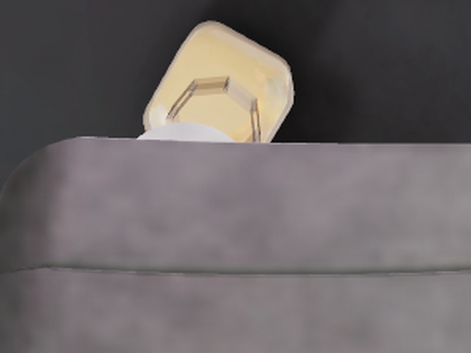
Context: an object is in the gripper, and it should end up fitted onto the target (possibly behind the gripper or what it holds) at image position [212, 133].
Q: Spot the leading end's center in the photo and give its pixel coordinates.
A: [183, 193]
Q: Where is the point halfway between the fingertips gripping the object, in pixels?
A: [188, 180]
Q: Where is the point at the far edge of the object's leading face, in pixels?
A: [165, 258]
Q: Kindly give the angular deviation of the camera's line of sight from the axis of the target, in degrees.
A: 15°
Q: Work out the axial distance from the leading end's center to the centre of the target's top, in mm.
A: 36.4 mm
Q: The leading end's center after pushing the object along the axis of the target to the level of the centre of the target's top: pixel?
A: [199, 143]
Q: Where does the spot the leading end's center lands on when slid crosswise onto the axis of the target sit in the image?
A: [199, 181]
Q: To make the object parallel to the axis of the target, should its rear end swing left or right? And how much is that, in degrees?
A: Left, 8°
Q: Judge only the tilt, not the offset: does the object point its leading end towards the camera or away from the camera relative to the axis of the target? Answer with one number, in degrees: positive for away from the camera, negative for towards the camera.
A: 5
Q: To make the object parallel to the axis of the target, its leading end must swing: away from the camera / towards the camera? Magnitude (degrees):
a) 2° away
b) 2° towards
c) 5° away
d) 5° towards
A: d
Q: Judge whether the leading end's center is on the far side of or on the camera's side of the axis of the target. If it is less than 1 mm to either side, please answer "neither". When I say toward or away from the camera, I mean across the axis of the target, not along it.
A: Far side
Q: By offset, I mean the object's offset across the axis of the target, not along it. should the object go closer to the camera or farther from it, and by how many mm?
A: closer to the camera, 3.2 mm
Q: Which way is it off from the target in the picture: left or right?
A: Left
